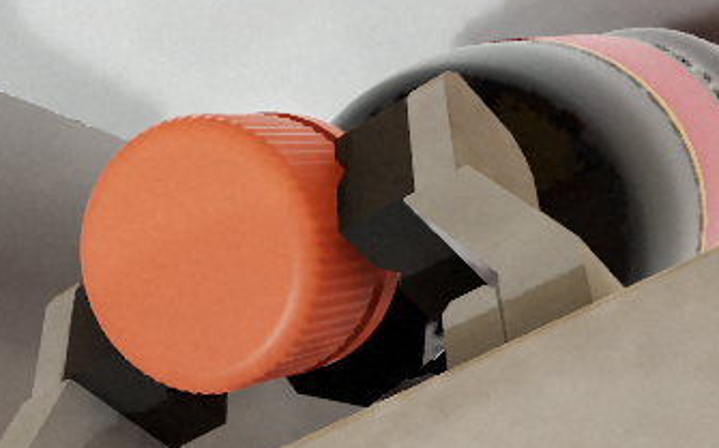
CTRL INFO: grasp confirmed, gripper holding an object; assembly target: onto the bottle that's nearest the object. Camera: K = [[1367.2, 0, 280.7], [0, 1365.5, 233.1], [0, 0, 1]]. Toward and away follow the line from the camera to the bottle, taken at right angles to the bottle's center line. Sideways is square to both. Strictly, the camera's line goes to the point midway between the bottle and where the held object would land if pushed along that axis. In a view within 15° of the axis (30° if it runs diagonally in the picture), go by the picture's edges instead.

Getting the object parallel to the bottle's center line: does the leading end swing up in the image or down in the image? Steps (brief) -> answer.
Leading end at [283, 242]
20 mm back along its center line: [195, 255]
If it were straight, that would be at [201, 273]
The difference has a component of 19.7 px up in the image
At about 9.58 px/mm, that's 19.7 / 9.58 = 2.1 mm
Its back end leans asin(2.1 / 20) = 6° that way, so its leading end points down in the image
Final answer: up
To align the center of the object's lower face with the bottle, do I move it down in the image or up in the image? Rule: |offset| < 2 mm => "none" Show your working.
Leading end at [283, 242], bottle at [338, 311]
Gap along the axis ≈ 11.5 mm
Pushed straight on, it lands at [322, 227]
Its miss has a component of 83.4 px up in the image
Scale that way ≈ 8.0 px/mm
Offset = 83.4 / 8.0 = 10.4 mm
Final answer: down
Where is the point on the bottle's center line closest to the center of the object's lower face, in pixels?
[301, 332]
